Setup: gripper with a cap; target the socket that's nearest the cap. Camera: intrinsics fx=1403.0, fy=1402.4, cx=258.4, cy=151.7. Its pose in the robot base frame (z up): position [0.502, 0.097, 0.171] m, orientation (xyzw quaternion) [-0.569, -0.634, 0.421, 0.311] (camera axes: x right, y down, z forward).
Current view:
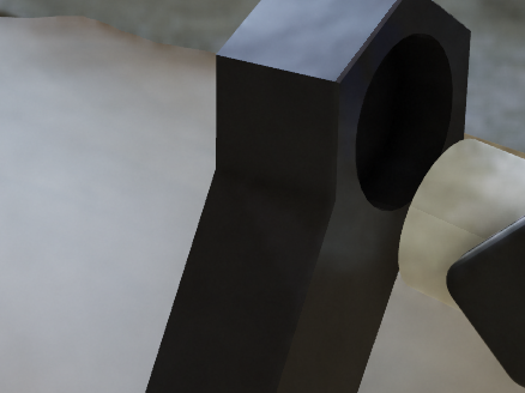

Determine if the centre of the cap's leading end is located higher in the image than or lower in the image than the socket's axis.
lower
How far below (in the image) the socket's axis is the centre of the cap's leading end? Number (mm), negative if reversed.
12.8
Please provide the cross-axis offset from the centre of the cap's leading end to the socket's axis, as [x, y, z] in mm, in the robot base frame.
[-4.5, 2.4, 11.9]
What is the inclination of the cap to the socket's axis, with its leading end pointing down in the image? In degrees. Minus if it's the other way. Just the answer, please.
-8
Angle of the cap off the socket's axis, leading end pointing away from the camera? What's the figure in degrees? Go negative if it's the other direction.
-2
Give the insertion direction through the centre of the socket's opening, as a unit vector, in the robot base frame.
[-0.47, -0.88, 0.00]
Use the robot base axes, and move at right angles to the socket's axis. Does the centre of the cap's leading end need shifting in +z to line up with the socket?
yes
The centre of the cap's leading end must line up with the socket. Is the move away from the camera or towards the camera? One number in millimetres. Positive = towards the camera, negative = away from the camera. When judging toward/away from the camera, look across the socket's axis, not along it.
2.0
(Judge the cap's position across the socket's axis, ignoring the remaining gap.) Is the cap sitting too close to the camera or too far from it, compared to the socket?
Too far
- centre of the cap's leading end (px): [444, 214]
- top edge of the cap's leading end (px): [474, 139]
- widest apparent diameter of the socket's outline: 182 px
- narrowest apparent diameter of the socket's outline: 89 px
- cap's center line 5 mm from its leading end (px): [471, 225]
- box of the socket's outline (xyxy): [355, 33, 452, 210]
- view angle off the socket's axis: 61°
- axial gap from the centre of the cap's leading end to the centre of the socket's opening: 9.9 mm
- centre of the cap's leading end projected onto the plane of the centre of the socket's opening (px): [392, 199]
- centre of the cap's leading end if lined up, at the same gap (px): [459, 135]
